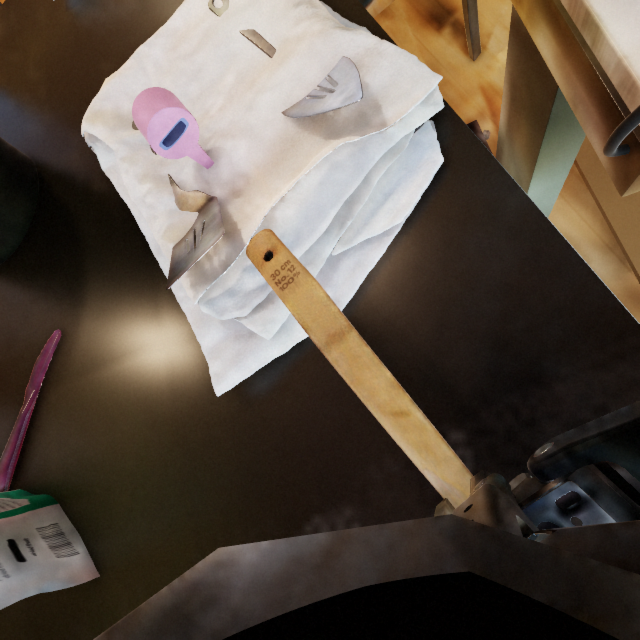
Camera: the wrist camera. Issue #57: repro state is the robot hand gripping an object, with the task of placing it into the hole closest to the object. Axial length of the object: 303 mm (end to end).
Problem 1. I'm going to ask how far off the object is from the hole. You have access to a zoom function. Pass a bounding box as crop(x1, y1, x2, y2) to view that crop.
crop(110, 70, 420, 380)
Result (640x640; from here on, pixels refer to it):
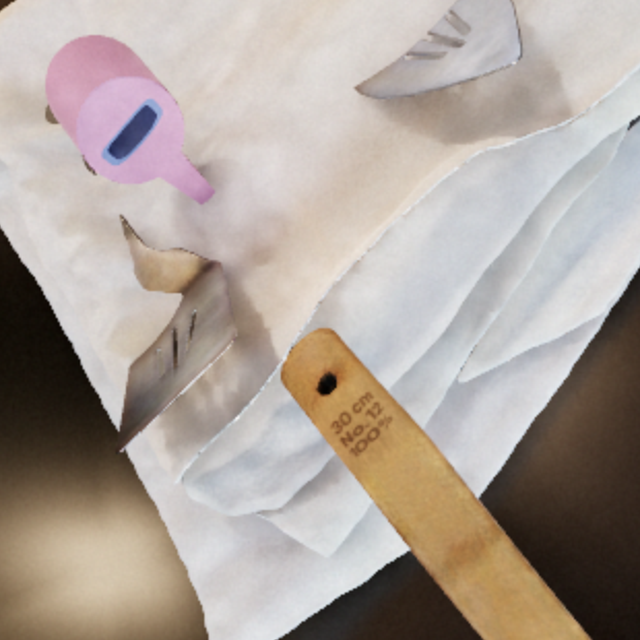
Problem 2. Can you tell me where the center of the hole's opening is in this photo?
(133, 133)
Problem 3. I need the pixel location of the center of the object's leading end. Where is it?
(302, 349)
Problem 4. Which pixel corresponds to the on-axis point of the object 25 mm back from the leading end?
(342, 397)
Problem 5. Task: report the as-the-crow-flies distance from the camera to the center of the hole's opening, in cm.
32.0 cm
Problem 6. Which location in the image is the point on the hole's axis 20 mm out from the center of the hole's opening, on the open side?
(156, 163)
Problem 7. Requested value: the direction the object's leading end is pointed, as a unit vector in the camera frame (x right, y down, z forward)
[-0.55, -0.67, 0.51]
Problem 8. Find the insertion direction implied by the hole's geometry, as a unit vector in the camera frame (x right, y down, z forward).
[-0.57, -0.73, 0.38]
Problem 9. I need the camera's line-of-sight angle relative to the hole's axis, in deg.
33
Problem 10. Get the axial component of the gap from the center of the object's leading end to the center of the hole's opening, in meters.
0.1246
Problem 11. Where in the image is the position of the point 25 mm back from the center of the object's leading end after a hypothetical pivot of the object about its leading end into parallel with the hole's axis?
(345, 404)
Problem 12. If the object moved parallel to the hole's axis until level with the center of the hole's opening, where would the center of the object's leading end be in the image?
(134, 134)
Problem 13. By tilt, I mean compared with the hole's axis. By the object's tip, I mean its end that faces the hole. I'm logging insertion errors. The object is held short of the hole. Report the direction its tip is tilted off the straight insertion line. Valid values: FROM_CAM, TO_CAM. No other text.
FROM_CAM
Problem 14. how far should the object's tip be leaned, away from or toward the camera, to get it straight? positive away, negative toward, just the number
-8°
